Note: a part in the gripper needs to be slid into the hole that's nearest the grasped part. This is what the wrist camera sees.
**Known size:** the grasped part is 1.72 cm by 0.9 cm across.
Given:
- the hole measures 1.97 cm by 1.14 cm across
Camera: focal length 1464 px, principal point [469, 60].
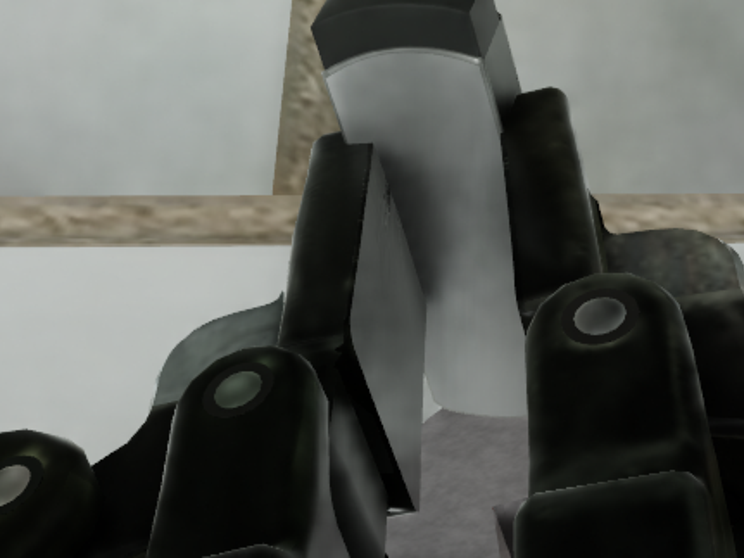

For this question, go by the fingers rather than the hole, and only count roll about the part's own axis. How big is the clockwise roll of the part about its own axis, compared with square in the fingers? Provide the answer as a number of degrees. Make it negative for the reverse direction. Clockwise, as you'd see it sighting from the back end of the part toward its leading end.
14
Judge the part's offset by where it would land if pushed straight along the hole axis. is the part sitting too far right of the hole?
no
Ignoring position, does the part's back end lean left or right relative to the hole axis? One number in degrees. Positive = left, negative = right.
-1
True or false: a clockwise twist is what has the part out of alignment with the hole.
True
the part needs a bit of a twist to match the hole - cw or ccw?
ccw
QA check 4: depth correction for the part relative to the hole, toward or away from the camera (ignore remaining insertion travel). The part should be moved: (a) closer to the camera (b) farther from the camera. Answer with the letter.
b
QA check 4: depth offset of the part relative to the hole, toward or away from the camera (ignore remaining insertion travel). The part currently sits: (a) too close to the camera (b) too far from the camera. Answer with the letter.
a
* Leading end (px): [516, 391]
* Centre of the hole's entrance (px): [572, 521]
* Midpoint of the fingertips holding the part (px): [458, 184]
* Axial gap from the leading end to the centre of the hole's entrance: 25.7 mm
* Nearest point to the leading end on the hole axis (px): [525, 375]
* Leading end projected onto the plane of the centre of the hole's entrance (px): [564, 536]
